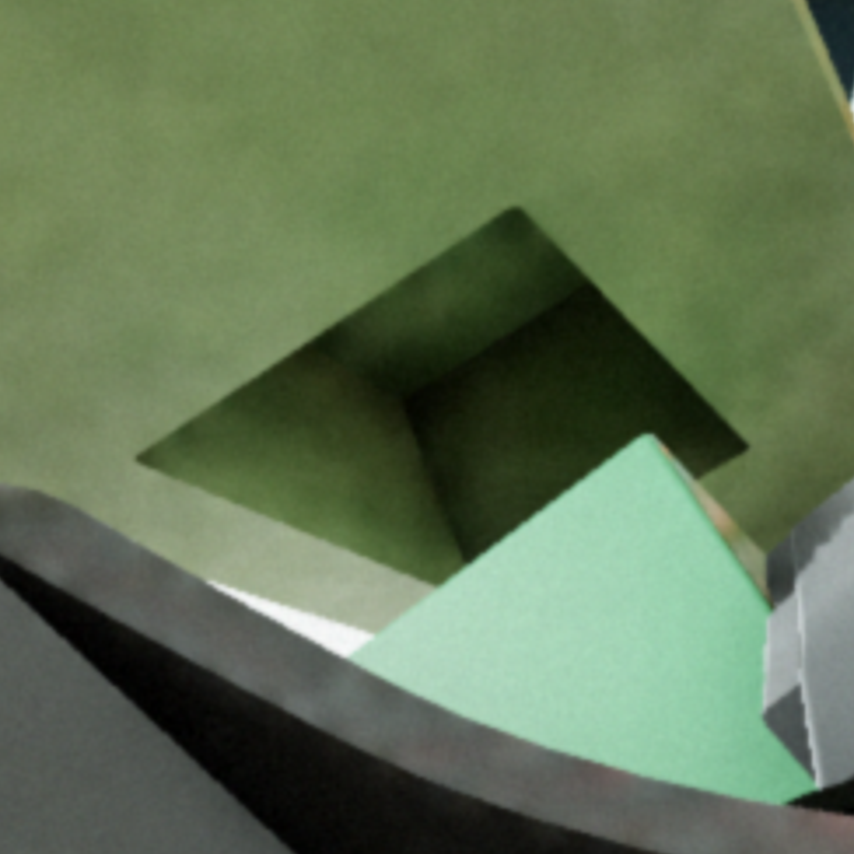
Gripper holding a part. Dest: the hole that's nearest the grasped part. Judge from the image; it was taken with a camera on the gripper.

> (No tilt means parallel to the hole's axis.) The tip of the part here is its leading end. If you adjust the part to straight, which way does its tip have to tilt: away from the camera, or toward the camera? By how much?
Away from the camera, 4 degrees
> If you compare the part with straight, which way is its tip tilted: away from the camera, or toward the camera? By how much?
Toward the camera, 4 degrees
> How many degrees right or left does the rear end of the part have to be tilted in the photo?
10° left.
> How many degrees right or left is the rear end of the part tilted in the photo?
10° right.
